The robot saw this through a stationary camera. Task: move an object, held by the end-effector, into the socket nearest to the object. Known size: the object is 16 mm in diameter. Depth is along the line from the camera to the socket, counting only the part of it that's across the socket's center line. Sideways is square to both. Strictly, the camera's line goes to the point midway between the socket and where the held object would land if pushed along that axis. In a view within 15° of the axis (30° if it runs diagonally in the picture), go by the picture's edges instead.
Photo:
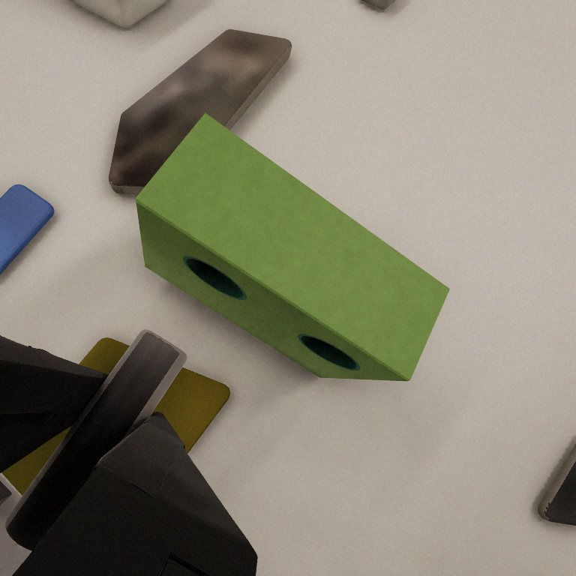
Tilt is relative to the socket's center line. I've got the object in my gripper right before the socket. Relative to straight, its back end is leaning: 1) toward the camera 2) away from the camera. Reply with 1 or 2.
2

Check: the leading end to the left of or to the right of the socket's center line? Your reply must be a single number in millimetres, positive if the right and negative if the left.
-1.4

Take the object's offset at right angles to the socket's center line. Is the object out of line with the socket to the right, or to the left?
left

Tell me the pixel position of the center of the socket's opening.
(214, 279)

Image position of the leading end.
(167, 341)

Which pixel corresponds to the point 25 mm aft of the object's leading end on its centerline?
(114, 417)

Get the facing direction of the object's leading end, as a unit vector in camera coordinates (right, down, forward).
[0.50, -0.82, 0.29]

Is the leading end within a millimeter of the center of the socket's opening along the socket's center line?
No

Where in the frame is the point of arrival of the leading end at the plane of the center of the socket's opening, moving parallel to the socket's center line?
(211, 275)

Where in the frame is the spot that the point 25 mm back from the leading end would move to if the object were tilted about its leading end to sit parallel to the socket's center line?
(115, 417)
